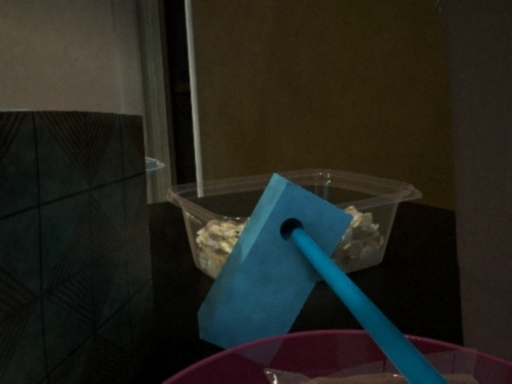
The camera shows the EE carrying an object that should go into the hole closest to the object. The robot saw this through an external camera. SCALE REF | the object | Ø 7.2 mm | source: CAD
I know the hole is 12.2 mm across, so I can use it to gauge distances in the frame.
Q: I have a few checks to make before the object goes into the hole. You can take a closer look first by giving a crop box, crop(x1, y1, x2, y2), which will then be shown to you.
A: crop(250, 180, 350, 280)
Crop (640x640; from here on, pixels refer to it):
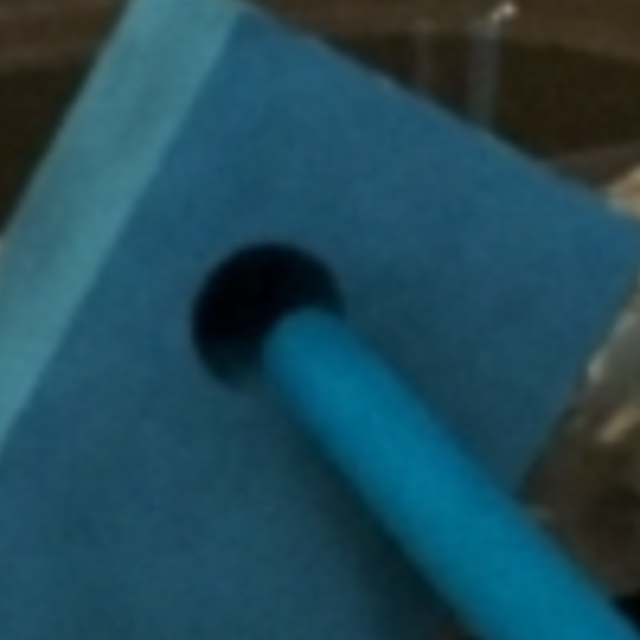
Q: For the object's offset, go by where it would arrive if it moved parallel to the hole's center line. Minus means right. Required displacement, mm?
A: 2.4 mm
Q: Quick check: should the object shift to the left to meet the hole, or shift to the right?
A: It should shift to the left.
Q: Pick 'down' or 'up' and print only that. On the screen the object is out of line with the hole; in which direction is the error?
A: down
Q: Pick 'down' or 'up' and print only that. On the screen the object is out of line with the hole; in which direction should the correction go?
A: up
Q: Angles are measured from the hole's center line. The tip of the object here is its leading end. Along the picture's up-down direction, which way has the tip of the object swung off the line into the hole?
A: Upward
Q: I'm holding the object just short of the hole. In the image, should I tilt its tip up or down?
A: Down
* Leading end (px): x=303, y=349
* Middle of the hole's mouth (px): x=268, y=320
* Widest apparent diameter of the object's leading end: 94 px
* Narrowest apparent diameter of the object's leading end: 85 px
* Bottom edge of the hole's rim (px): x=267, y=396
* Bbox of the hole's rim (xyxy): [191, 243, 344, 395]
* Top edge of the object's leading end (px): x=304, y=304
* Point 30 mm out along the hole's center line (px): x=390, y=435
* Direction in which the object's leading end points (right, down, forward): [-0.18, -0.22, 0.96]
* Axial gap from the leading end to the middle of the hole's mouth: 1.7 mm
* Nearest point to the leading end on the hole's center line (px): x=274, y=325
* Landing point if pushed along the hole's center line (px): x=297, y=343
